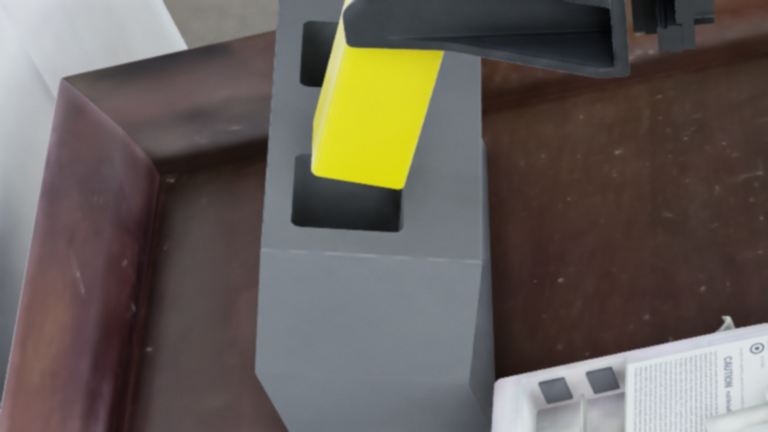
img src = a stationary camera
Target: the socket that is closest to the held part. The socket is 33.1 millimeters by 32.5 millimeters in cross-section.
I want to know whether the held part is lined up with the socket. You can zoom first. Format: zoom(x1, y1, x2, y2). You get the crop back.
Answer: zoom(170, 50, 450, 330)
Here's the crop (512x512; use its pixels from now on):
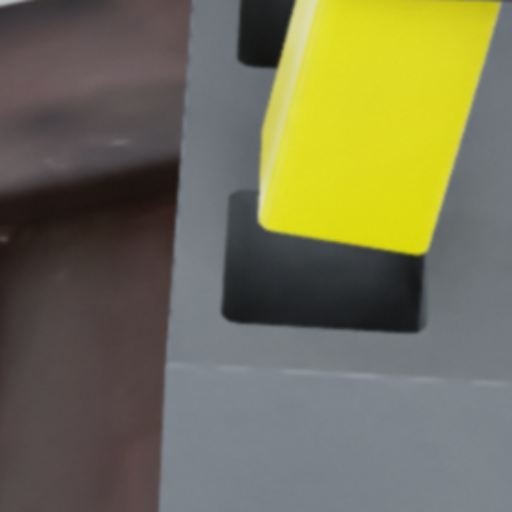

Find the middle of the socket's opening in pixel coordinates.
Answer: [326, 260]

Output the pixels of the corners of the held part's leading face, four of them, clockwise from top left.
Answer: [261, 124], [428, 152], [427, 259], [257, 230]

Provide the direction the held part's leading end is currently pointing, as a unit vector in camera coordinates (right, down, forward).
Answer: [-0.20, 0.75, 0.63]

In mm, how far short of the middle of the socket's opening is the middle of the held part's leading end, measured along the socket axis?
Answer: 14 mm

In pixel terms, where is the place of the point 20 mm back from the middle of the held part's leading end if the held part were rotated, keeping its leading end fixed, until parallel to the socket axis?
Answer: [350, 96]

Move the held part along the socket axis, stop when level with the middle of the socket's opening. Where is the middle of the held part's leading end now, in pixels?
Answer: [338, 258]

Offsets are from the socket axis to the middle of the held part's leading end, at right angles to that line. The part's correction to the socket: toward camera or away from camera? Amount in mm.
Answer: Toward camera, 1 mm.

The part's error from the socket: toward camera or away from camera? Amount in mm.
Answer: Away from camera, 1 mm.

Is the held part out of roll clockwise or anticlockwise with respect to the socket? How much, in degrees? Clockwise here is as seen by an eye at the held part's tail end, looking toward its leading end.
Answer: 0°

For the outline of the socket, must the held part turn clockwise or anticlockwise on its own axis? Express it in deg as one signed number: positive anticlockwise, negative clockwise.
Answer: 0

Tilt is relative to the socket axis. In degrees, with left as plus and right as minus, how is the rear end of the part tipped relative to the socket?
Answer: -8°

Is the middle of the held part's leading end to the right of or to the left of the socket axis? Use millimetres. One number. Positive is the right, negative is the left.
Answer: 2

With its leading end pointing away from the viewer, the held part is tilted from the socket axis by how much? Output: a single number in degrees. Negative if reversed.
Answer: -3

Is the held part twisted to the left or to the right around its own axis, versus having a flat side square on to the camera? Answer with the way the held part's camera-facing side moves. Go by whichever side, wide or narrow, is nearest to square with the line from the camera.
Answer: right

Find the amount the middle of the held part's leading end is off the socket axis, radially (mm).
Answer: 2
